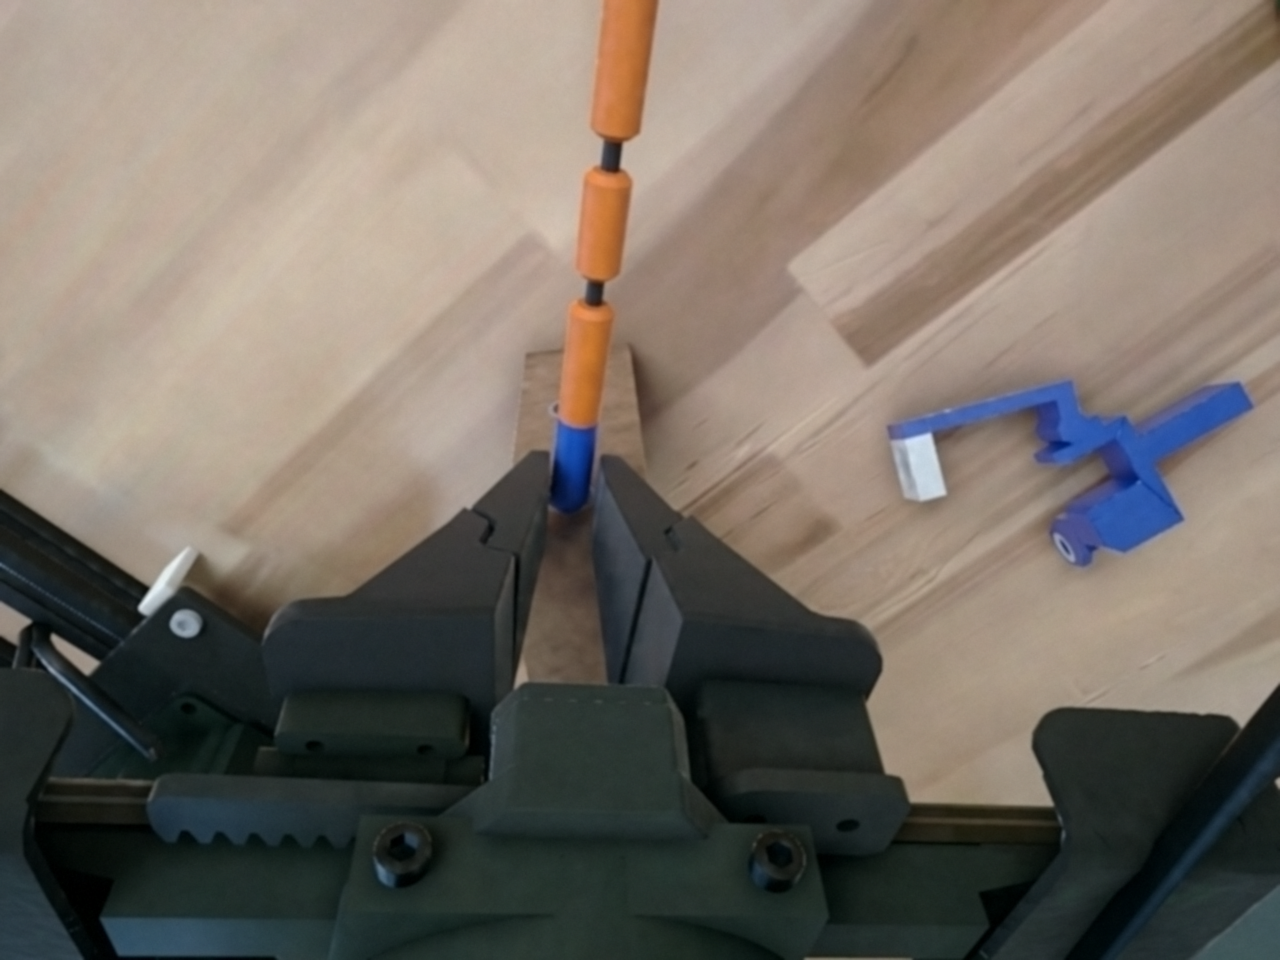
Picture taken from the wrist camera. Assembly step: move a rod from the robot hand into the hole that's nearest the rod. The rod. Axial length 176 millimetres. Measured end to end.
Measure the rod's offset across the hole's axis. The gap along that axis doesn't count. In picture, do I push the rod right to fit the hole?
Yes

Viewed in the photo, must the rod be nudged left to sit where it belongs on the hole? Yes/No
No

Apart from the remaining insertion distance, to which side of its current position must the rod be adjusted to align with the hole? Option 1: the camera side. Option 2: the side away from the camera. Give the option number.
2

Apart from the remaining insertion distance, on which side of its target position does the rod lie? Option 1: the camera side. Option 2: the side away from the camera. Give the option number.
1

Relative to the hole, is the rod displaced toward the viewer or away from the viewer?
Toward the viewer

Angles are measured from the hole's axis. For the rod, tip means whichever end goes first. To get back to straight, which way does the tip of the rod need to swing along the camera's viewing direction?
Toward the camera

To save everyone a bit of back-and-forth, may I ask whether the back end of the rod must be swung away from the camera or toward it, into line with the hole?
Away

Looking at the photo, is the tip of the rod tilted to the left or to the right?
To the left.

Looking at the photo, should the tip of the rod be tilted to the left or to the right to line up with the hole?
To the right.

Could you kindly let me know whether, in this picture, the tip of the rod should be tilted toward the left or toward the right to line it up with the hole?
The tip should be tilted toward the right.
